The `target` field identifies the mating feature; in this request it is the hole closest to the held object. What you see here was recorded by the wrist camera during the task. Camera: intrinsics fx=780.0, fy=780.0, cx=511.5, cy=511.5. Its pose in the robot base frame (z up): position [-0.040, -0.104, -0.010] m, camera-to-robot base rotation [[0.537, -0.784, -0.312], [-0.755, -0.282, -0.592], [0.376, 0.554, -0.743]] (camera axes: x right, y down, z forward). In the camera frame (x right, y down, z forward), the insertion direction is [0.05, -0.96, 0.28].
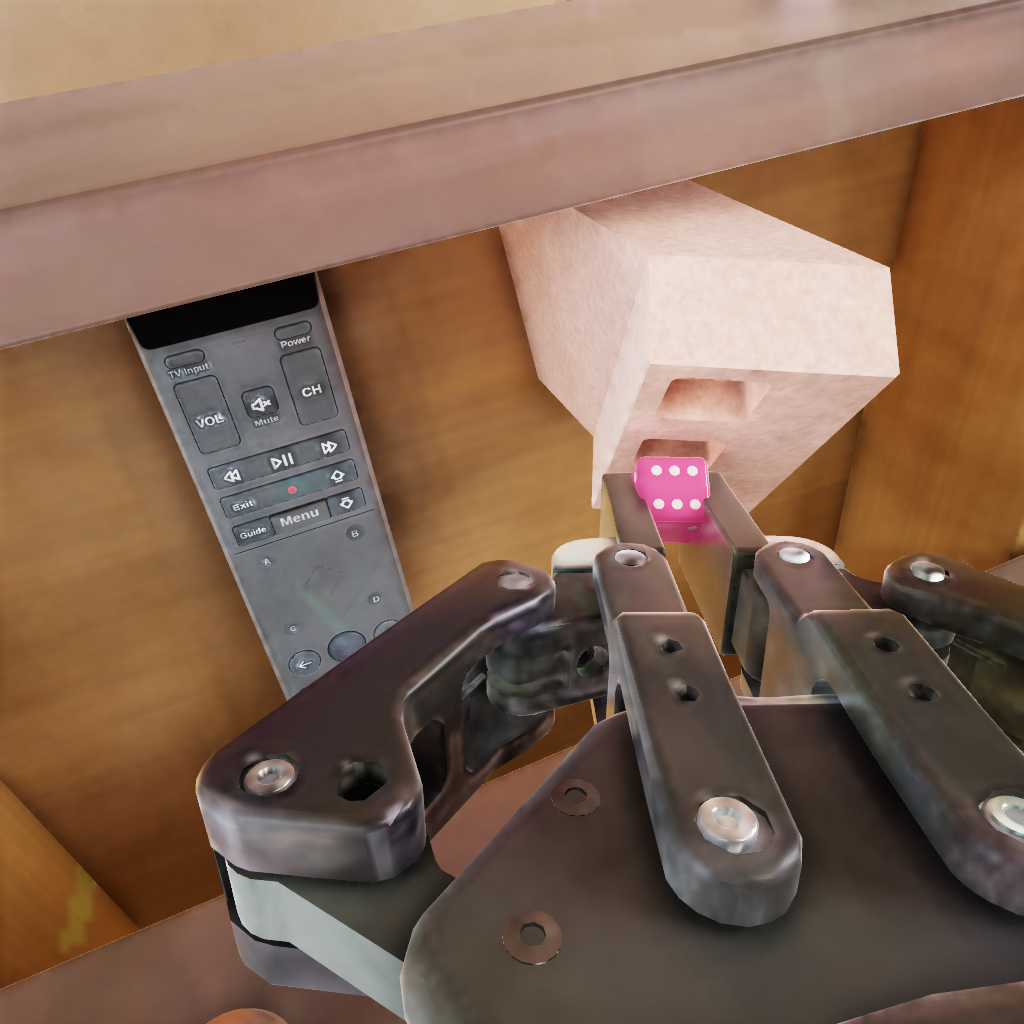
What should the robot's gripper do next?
Swing the held object's rear end 4 deg to the left and 4 deg away from the viewer, pivoting on its leading end. Move the held object 2.4 mm to the right and 7.9 mm away from the viewer. Then slide it straight in.

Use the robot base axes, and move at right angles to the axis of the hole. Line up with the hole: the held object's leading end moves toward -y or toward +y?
-y

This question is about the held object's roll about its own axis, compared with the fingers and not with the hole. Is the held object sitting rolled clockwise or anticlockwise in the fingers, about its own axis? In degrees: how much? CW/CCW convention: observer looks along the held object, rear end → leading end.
clockwise, 2 deg

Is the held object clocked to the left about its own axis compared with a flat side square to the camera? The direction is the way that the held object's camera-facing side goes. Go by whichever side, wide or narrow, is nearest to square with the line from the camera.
no

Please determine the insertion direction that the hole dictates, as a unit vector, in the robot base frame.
[0.69, 0.06, -0.72]

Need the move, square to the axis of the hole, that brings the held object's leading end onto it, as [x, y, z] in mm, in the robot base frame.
[-1.9, -7.7, -2.4]

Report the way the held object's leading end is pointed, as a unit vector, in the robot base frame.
[0.62, 0.05, -0.78]

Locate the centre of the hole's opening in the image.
(677, 455)

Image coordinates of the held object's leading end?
(665, 468)

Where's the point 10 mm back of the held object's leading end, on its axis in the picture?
(668, 514)

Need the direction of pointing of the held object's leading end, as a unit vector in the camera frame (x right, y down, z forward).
[0.00, -0.94, 0.35]

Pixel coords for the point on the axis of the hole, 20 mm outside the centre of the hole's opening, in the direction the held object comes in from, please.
(677, 545)

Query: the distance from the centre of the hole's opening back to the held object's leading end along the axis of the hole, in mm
5.8 mm

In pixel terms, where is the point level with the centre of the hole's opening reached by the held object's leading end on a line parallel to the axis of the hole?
(665, 441)

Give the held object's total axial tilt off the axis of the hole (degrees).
5 deg
